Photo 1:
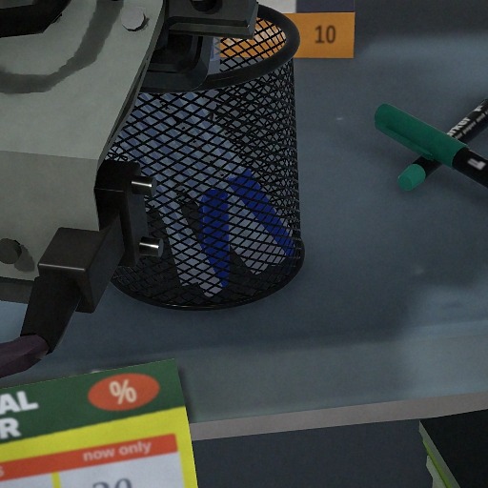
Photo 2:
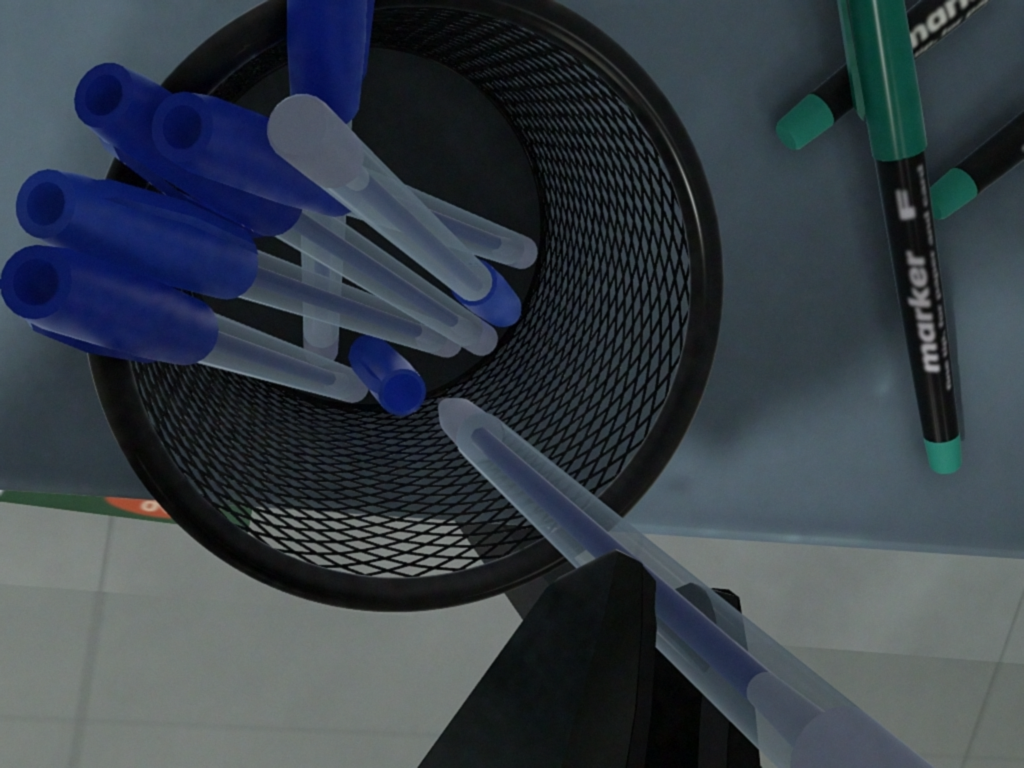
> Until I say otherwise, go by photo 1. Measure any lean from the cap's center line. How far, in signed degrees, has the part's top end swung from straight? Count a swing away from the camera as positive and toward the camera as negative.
+2°
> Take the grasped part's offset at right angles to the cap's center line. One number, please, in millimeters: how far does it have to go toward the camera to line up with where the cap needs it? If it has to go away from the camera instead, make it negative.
+5.4 mm
